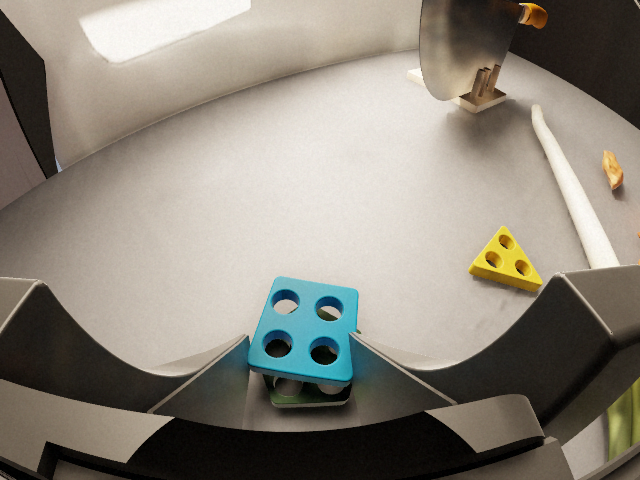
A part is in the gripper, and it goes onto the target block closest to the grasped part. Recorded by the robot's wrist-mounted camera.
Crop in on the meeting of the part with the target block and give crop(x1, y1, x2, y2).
crop(180, 240, 410, 470)
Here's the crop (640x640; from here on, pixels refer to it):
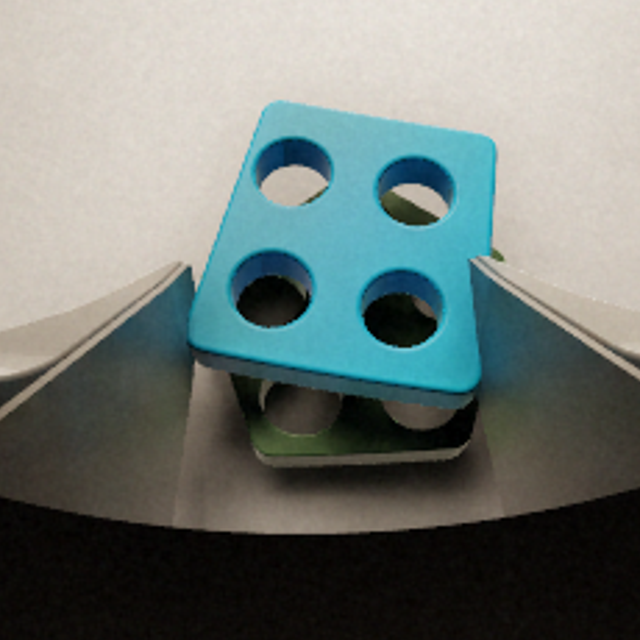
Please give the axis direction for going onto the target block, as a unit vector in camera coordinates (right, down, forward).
[-0.06, 0.65, 0.76]
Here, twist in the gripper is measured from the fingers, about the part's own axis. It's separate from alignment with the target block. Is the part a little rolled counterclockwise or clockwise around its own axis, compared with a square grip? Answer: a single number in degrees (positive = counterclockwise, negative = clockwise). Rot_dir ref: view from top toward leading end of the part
-11.7
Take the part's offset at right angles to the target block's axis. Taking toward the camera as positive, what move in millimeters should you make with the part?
7.8 mm
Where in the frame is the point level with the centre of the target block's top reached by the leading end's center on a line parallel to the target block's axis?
[351, 272]
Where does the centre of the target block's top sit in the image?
[357, 317]
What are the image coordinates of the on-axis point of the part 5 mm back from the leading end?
[353, 245]
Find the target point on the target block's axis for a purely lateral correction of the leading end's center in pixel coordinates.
[358, 304]
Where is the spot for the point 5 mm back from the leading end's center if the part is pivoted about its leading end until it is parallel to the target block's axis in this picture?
[353, 245]
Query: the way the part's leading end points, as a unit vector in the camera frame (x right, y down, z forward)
[-0.05, 0.66, 0.75]
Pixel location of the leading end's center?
[352, 258]
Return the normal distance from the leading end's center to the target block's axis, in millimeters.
7.9
